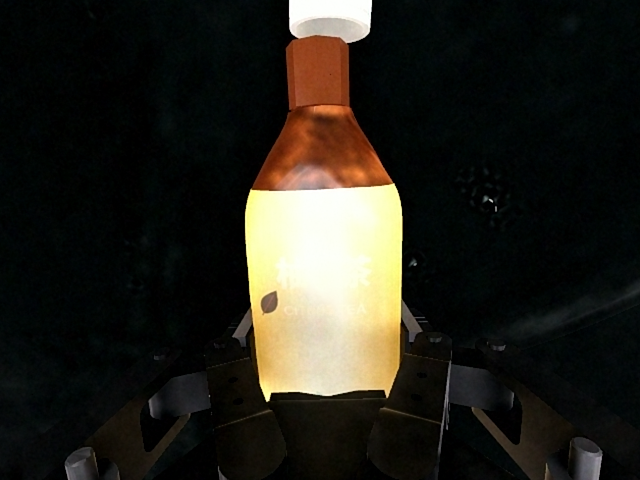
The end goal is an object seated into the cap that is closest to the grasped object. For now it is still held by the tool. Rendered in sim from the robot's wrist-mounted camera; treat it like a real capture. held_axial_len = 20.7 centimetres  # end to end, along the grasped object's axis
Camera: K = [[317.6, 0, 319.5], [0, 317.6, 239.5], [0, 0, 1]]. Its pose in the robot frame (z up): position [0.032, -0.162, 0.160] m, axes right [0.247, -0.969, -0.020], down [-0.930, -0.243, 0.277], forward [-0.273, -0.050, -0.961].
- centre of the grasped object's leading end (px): [317, 46]
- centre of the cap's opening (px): [329, 31]
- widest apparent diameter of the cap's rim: 68 px
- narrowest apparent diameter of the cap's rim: 25 px
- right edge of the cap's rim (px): [363, 32]
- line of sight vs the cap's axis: 72.0°
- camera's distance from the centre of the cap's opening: 13.8 cm
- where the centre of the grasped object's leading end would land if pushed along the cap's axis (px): [317, 33]
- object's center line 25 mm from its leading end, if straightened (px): [315, 118]

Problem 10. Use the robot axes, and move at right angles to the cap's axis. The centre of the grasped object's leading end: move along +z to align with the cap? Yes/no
yes

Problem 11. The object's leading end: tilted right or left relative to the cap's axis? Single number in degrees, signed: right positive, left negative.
-3.6

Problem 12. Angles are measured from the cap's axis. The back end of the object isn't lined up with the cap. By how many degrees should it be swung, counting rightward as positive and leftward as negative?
-3.6°

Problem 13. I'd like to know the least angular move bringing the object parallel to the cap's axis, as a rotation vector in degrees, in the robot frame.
[0, -1, -4]

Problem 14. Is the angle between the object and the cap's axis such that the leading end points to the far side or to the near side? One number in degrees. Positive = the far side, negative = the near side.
+1.1

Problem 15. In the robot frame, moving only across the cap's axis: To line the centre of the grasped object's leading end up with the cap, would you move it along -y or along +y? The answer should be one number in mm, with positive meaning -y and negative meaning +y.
+4

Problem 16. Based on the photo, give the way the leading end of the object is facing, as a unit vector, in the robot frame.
[0.96, 0.29, -0.03]

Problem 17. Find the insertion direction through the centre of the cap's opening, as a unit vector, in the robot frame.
[0.97, 0.23, -0.01]

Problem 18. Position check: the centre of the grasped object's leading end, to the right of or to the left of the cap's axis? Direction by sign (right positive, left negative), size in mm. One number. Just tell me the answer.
-5

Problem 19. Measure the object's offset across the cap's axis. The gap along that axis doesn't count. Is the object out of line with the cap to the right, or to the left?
left
